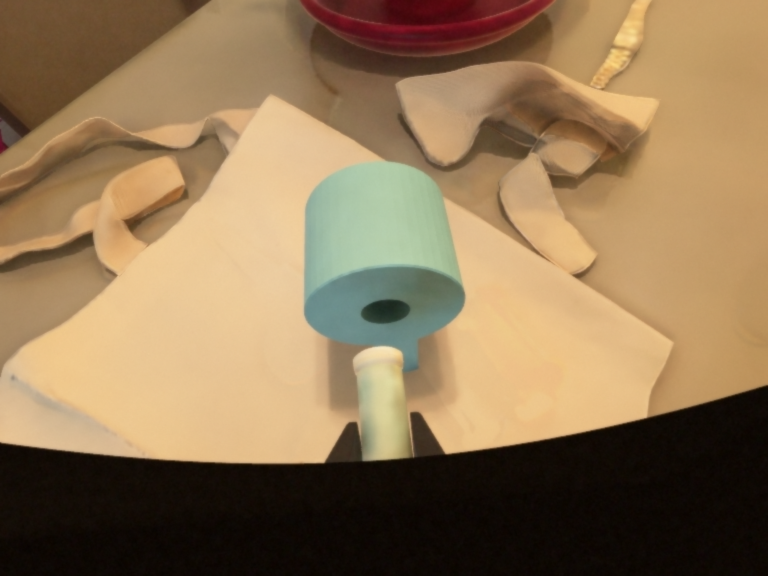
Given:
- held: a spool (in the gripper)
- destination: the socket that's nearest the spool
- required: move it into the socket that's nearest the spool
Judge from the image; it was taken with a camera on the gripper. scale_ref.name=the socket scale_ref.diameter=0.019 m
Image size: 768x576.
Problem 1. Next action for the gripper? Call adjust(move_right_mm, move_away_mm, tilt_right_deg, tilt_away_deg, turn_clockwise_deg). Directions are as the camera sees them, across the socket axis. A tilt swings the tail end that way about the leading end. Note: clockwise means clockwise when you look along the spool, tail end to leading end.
adjust(4.6, -2.0, 0, 1, 0)

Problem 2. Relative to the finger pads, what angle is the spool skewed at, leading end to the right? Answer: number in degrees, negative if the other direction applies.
-2

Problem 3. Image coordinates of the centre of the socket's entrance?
(385, 312)

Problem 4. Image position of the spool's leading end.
(377, 355)

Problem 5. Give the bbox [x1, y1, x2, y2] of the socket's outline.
[360, 299, 410, 323]

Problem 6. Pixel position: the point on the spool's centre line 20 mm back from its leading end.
(382, 410)

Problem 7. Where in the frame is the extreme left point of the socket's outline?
(360, 314)

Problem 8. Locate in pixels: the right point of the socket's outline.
(410, 309)

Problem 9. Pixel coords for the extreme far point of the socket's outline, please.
(386, 323)

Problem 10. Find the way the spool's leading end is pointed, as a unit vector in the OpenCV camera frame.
[-0.10, -0.84, 0.54]

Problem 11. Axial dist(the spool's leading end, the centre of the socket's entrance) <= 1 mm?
no

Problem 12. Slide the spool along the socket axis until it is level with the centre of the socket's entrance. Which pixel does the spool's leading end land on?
(373, 315)
